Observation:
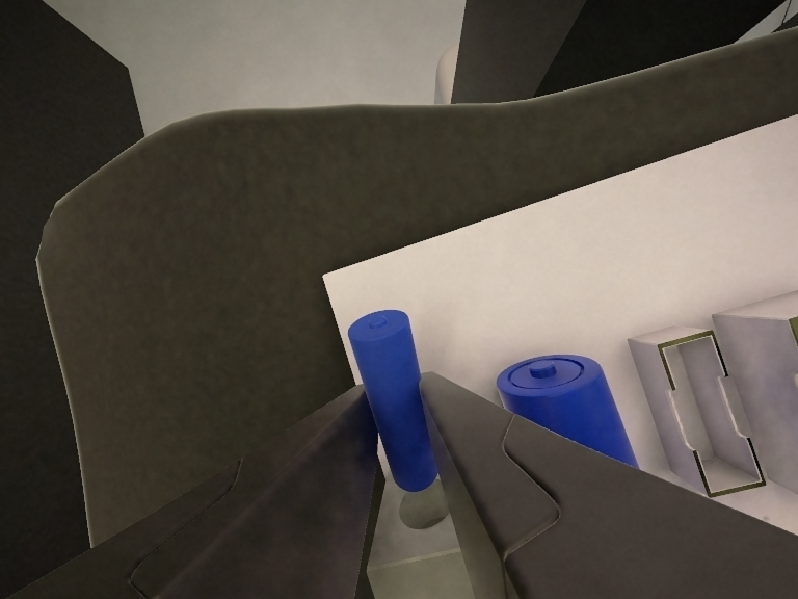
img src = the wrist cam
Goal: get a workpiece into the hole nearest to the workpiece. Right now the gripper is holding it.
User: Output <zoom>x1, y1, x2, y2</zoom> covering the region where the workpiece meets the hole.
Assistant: <zoom>240, 339, 500, 599</zoom>
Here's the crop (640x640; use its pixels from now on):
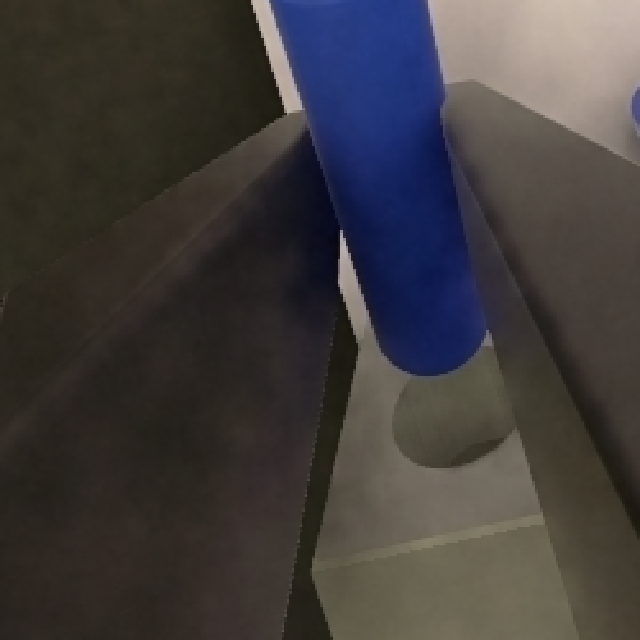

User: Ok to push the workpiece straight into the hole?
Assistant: Not yet. Tilt the workpiece's rear end 2° left and 23° away from the camera, pivoting on its leading end. Then guide it straight in.

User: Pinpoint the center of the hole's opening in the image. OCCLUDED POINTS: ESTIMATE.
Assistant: (458, 400)

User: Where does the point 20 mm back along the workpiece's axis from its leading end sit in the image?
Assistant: (400, 196)

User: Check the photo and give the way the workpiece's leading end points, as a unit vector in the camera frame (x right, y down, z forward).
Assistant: [0.20, 0.91, 0.36]

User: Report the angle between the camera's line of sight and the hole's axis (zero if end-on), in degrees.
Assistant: 52

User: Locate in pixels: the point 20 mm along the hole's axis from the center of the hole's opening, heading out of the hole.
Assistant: (406, 243)

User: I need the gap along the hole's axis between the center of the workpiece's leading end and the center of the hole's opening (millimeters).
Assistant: 10.6

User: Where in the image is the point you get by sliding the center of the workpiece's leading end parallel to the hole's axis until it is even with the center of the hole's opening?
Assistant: (459, 399)
